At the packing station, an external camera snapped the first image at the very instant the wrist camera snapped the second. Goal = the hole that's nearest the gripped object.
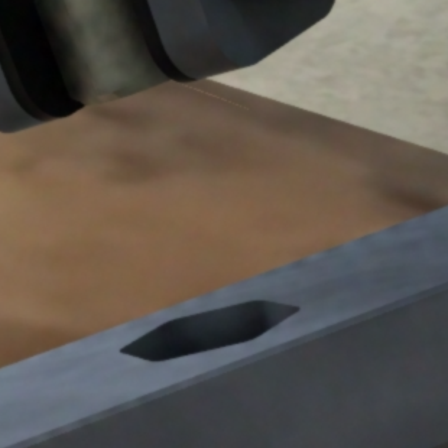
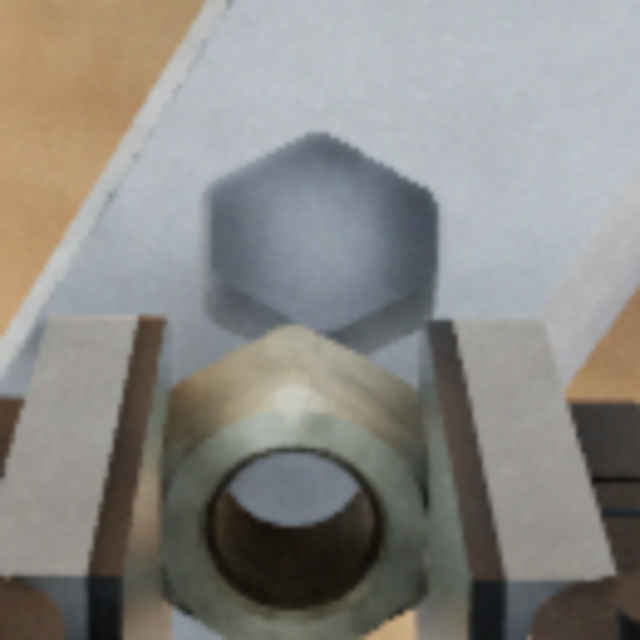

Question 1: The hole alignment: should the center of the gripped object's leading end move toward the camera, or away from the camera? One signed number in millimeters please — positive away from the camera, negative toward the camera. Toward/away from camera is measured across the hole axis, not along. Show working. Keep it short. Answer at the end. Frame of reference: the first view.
The first view: leading end at (158, 73), hole at (208, 329)
The second view: leading end at (293, 453), hole at (318, 256)
Let g be the gap along the axis, d the offset away from the first view's camera, and s the offset to the right in the first view
s ≈ 1.0 mm
In the first view it looks 23.9 mm out along the axis: 0.97 g + 0.23 d = 23.9
In the second view it looks 0.2 mm across the axis (right is positive): 0.69 d - 0.73 s = 0.2
Solving: g = 24.3 mm, d = 1.3 mm
Answer: -1.3

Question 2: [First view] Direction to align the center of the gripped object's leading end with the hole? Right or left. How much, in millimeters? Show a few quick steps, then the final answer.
Leading end at (158, 73), hole at (208, 329)
Gap along the axis ≈ 24.3 mm
Pushed straight in, it lands at (217, 324)
Its miss has a component of 10.1 px right
Scale that way ≈ 10.55 px/mm
Offset = 10.1 / 10.55 = 1.0 mm
Answer: Left, 1.0 mm

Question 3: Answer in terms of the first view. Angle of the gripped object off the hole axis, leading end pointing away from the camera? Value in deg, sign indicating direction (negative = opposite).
2

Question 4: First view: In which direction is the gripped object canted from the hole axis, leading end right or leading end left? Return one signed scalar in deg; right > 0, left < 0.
6

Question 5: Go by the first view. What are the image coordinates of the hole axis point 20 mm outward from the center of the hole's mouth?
(159, 123)

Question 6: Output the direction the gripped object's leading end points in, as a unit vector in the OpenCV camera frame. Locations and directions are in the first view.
[0.38, 0.86, 0.34]

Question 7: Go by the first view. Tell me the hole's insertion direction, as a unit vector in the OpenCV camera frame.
[0.27, 0.90, 0.33]

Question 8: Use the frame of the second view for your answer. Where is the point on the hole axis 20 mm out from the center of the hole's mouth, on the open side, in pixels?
(298, 395)

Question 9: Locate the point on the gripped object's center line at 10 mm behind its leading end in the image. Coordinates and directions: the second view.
(293, 527)

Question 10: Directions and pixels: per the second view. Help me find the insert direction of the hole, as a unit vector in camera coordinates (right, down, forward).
[0.08, -0.35, 0.93]

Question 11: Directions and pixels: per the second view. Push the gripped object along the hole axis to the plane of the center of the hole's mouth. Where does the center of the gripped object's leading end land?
(317, 278)

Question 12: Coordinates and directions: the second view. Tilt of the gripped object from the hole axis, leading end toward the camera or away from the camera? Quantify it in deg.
Away, 6°

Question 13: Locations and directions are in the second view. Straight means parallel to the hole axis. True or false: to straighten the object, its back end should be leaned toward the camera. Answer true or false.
false
